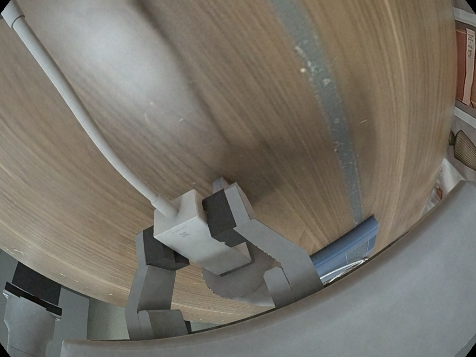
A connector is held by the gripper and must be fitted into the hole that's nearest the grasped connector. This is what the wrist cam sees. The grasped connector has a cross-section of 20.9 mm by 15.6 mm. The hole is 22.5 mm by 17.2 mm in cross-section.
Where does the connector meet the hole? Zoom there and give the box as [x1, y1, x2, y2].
[90, 130, 270, 310]
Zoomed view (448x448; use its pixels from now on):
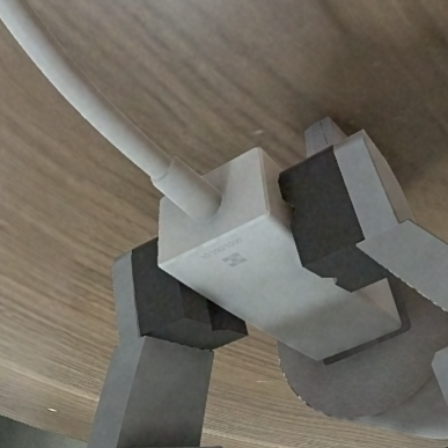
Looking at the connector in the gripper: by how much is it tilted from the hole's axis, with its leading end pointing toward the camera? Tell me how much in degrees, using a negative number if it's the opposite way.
-6
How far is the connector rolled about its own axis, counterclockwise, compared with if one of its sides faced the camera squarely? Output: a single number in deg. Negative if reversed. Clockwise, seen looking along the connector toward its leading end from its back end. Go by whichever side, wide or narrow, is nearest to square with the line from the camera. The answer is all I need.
-35
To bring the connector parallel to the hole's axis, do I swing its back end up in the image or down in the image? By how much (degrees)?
Down, 3°
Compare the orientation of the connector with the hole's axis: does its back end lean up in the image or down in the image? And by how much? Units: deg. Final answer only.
Up, 3°
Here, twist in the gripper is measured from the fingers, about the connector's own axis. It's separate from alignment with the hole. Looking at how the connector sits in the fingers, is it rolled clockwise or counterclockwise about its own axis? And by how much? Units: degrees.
Clockwise, 1°
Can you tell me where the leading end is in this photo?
(350, 315)
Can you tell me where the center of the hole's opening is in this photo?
(358, 315)
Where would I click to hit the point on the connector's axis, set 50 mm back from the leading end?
(202, 200)
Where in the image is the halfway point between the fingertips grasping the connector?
(246, 204)
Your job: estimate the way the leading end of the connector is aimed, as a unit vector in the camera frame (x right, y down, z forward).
[0.41, 0.62, 0.67]
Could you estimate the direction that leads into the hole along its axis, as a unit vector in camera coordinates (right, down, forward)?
[0.51, 0.59, 0.63]
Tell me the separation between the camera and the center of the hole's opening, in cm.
11.3 cm
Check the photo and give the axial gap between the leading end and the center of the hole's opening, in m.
0.002 m
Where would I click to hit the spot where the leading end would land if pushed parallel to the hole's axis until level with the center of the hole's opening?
(356, 318)
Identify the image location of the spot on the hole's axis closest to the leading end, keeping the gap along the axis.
(352, 312)
